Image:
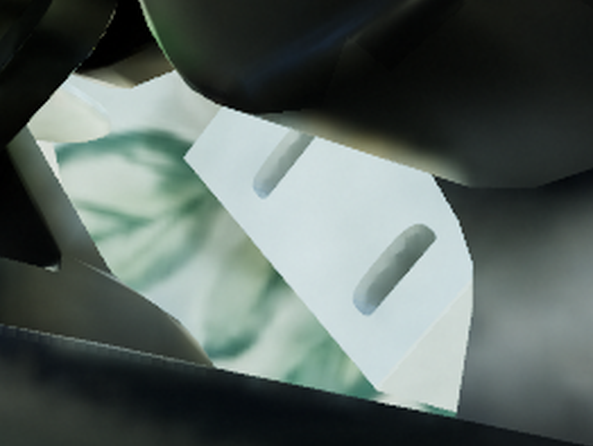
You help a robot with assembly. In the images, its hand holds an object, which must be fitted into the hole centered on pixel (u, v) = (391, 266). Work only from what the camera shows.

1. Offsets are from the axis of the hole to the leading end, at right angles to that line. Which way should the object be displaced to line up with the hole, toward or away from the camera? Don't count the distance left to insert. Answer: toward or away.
toward
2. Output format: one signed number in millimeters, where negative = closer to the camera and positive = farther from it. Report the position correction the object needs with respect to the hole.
-9
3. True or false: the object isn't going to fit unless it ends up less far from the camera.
True
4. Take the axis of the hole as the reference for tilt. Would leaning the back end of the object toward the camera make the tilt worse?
No
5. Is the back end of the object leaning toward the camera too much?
No
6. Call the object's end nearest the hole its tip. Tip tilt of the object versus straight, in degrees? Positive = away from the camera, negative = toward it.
-15°
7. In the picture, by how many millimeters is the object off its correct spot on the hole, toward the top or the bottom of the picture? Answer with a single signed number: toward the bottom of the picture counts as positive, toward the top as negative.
-3 mm
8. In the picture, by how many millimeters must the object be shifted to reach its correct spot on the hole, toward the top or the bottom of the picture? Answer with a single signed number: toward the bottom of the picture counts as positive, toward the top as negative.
+3 mm
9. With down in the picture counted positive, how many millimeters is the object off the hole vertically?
-3 mm
